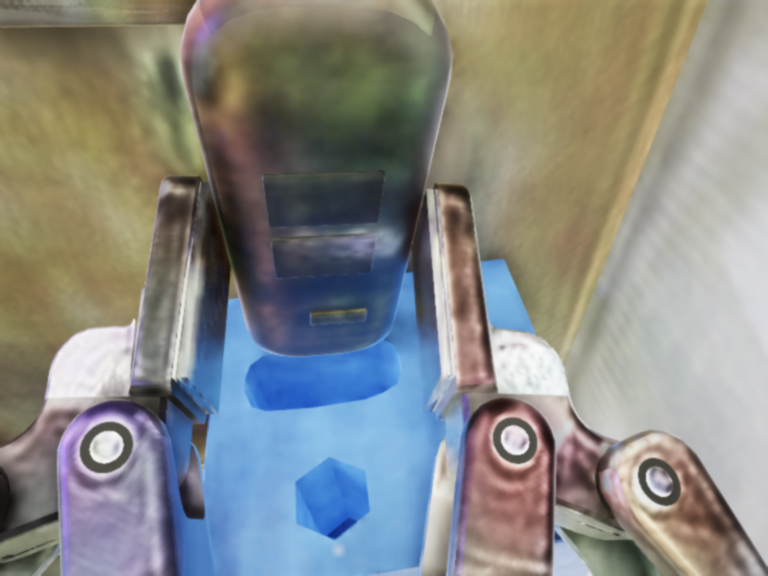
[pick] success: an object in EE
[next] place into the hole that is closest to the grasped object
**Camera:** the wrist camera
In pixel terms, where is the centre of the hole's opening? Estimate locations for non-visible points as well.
(323, 375)
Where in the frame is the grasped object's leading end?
(322, 340)
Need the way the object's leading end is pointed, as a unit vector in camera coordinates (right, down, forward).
[-0.09, 0.54, 0.84]
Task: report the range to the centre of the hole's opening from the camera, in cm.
13.8 cm
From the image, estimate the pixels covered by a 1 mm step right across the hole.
4.0
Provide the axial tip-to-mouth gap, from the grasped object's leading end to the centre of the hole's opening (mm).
3.0
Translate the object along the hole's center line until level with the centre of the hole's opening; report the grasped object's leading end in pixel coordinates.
(323, 347)
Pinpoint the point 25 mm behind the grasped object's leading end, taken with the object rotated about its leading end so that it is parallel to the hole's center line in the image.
(305, 274)
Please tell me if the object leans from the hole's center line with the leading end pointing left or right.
Left
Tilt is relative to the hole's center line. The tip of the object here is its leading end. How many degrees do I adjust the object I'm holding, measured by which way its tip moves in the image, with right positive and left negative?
6°
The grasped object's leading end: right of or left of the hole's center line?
Right
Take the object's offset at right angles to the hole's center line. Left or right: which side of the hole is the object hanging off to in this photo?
right
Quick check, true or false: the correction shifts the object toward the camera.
True
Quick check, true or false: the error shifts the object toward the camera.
False
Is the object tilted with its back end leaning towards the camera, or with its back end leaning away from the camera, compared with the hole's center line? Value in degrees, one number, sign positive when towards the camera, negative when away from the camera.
12
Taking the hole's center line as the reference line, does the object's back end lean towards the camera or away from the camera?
Towards
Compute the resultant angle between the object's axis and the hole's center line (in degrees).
14
